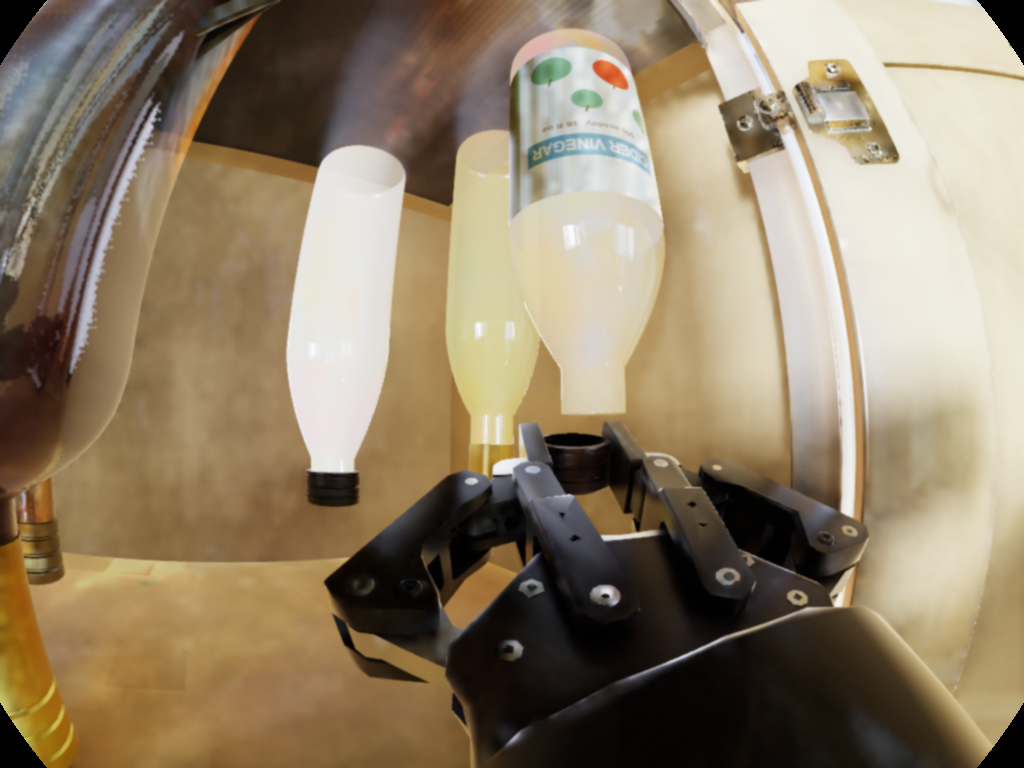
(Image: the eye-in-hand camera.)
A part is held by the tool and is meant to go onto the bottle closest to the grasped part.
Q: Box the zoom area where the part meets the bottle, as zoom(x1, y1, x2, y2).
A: zoom(480, 340, 680, 540)
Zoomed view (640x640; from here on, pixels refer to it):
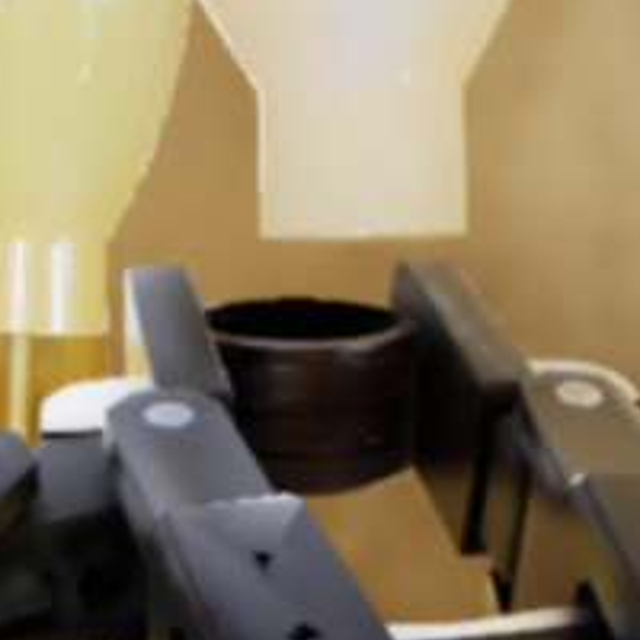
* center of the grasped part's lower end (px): [298, 318]
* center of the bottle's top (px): [363, 235]
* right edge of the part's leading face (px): [419, 319]
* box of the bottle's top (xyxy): [262, 228, 466, 241]
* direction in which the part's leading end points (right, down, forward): [-0.01, -1.00, -0.08]
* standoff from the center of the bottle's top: 10 mm
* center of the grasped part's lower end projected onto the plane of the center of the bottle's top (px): [298, 237]
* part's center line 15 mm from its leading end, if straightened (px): [298, 440]

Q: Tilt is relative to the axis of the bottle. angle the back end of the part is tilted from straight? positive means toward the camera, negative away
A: -12°

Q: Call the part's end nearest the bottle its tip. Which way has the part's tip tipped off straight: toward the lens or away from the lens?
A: Toward the lens, by 12°.

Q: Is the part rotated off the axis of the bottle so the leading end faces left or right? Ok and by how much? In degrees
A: right, 1 degree

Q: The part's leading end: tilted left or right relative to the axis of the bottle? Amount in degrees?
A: right, 1 degree

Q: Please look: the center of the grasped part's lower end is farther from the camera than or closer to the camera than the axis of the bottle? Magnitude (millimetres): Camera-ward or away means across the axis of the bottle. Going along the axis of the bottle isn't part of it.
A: Can't tell exactly from this view: probably between 17 mm closer and 7 mm farther. I'd look again from closer, or from another side.
